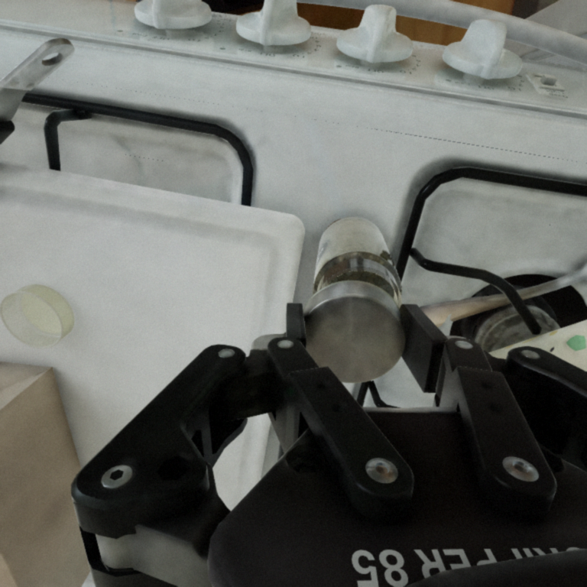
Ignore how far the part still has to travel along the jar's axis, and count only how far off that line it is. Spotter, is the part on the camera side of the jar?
No
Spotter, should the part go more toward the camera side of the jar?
Yes
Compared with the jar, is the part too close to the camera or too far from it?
Too far
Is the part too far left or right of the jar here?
left
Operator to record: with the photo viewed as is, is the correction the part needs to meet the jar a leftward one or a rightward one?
Rightward
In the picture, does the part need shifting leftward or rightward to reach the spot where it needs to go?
It needs shifting rightward.
